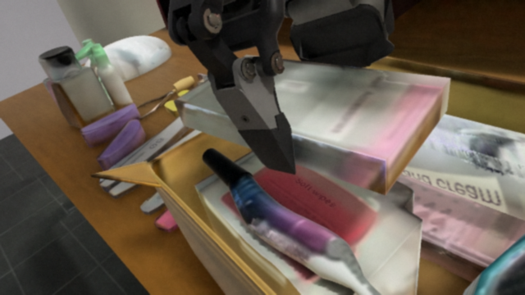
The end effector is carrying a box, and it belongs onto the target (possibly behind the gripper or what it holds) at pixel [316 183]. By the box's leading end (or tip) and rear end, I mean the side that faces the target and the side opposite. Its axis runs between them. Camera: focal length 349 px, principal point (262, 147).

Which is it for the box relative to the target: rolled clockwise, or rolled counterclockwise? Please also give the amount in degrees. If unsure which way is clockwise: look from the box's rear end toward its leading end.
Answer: 13 degrees counterclockwise

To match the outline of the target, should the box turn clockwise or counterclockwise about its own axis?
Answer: Clockwise

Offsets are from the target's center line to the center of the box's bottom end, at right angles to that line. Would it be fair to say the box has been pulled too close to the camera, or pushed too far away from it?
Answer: pushed

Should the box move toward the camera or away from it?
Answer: toward

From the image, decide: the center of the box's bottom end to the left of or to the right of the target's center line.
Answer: Left

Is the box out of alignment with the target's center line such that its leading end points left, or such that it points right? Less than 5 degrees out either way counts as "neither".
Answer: neither

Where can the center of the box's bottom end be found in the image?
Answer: (300, 118)

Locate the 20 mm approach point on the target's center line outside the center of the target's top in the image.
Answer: (312, 161)

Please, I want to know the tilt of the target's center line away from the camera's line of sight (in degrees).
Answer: 47

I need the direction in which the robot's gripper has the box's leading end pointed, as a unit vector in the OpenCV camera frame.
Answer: [0.21, 0.79, 0.58]

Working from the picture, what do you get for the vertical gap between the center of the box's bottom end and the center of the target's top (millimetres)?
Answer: 51.9

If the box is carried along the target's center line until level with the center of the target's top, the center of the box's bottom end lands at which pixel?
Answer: (311, 182)
